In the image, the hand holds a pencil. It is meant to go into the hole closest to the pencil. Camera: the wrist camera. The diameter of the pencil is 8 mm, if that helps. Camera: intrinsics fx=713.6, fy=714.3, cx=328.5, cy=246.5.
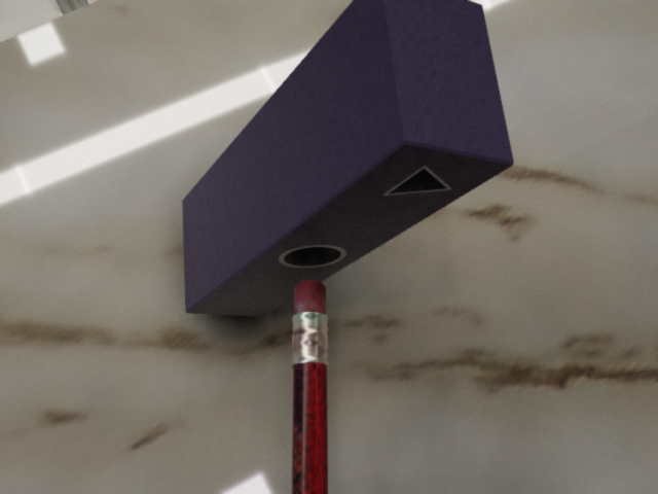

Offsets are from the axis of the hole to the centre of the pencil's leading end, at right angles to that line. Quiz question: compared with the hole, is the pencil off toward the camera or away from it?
Away from it
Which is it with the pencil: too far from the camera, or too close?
Too far from the camera, 8.1 mm.
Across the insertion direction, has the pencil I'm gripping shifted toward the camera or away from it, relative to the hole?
It has shifted away from the camera.
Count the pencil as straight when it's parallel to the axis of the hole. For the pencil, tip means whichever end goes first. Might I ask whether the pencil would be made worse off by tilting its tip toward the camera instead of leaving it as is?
No
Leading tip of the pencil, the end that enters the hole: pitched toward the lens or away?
Away
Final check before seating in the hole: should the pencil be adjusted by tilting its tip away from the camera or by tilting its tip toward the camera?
It should be adjusted by tilting its tip 5° toward the camera.
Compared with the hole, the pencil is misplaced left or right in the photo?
Left
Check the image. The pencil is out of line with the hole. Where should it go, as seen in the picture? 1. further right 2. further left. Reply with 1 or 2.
1
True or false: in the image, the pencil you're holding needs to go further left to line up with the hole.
False
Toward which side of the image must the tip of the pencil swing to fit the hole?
Left
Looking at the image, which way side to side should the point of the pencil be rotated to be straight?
Left
